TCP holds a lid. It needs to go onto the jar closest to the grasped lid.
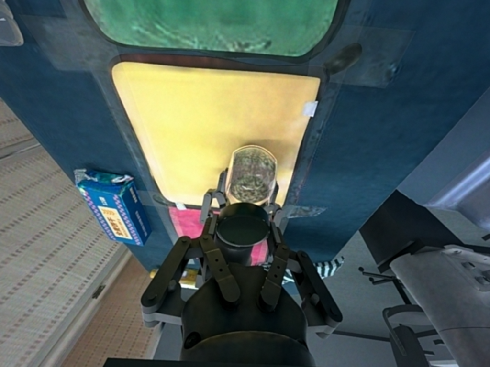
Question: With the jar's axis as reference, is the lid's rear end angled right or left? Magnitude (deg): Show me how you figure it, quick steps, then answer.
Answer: Leading end at (243, 220)
10 mm back along its center line: (243, 226)
If it were straight, that would be at (242, 226)
The difference has a component of 0.7 px right
At about 0.82 px/mm, that's 0.7 / 0.82 = 0.9 mm
Its rear end leans asin(0.9 / 10) = 5° that way, so its leading end points left
Answer: Right, 5°

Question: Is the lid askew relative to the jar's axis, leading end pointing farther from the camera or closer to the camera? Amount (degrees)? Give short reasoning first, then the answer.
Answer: If it were straight, the lid would be seen about 53° from end-on
It's seen about 51° from end-on
Its rear end leans 53 - 51 = 2° closer to the camera, so its leading end points farther from the camera
Answer: Farther, 2°

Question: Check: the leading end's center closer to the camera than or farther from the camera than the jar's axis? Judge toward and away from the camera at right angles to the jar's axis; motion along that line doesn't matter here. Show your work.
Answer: Leading end at (243, 220), jar at (248, 195)
Gap along the axis ≈ 35.1 mm
Pushed straight on, it lands at (246, 200)
Its miss has a component of 4.8 px farther from the camera
Scale that way ≈ 0.49 px/mm
Offset = 4.8 / 0.49 = 9.8 mm
Answer: Farther

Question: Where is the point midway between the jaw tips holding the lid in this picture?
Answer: (243, 223)

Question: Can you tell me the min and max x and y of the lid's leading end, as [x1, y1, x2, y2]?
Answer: [218, 201, 269, 235]
